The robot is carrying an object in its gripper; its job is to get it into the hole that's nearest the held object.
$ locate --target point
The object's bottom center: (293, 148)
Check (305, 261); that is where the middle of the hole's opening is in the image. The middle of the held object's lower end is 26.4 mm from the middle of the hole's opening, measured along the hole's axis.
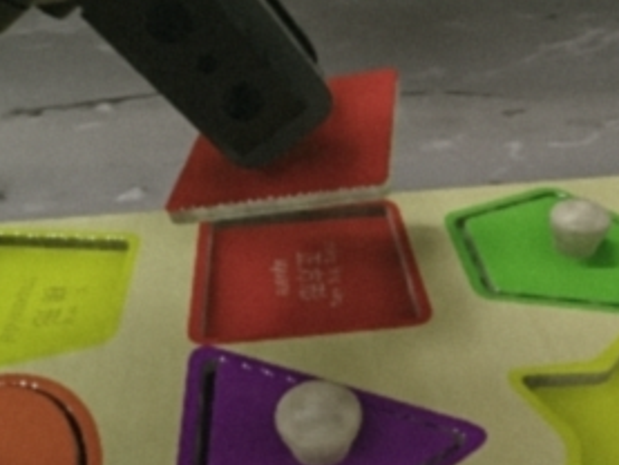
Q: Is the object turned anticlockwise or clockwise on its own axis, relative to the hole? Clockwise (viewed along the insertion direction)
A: Clockwise

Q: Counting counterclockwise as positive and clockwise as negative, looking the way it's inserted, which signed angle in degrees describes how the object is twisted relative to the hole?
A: -13°

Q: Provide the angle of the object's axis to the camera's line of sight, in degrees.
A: 60°

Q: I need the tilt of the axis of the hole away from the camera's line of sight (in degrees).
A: 54°

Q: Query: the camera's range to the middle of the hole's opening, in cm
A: 14.7 cm

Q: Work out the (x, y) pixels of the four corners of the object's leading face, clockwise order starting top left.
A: (220, 109), (400, 81), (391, 200), (169, 227)

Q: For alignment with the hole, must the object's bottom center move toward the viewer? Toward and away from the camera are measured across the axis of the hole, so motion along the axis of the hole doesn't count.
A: Yes

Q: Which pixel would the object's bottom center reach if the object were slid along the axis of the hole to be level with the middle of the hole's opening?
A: (302, 255)

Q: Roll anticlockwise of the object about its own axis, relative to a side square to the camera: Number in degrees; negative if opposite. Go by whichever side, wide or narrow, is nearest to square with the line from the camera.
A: -19

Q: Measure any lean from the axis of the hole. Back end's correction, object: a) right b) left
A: a

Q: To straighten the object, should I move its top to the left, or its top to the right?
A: Top to the right

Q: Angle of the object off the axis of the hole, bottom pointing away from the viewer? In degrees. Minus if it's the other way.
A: +4

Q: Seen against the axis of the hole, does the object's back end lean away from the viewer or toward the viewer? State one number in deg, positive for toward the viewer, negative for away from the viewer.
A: +4
